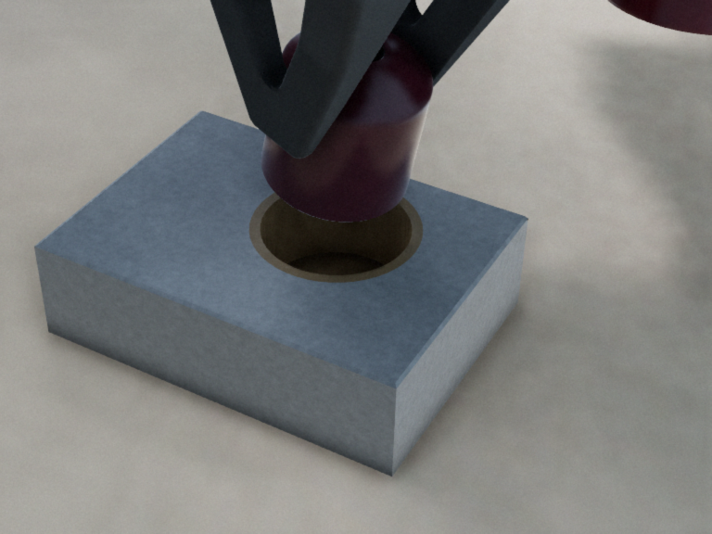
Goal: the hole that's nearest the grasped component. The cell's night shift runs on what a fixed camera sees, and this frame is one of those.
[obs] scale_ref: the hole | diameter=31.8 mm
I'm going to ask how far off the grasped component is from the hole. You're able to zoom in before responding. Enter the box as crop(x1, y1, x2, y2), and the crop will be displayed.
crop(200, 0, 550, 350)
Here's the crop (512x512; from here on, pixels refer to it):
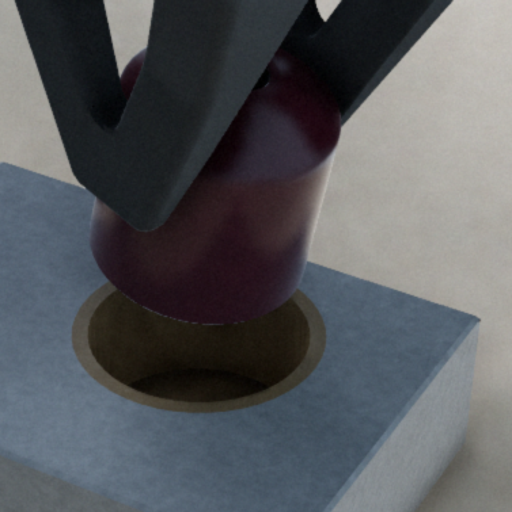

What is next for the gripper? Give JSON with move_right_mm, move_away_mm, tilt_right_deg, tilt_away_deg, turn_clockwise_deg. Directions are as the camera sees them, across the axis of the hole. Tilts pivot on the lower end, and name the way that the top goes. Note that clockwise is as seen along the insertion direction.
{"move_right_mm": 0.3, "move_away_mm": -0.5, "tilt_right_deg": -9, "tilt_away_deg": 9, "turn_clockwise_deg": 0}

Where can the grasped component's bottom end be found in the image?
(197, 246)

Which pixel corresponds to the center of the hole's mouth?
(199, 332)

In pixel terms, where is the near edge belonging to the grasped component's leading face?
(193, 325)

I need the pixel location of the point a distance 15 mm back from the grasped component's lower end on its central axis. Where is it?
(216, 166)

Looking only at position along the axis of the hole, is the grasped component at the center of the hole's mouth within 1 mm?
No

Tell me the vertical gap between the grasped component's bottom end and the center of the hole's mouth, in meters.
0.0146 m

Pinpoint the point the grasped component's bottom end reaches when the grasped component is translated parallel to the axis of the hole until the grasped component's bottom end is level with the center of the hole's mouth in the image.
(196, 330)
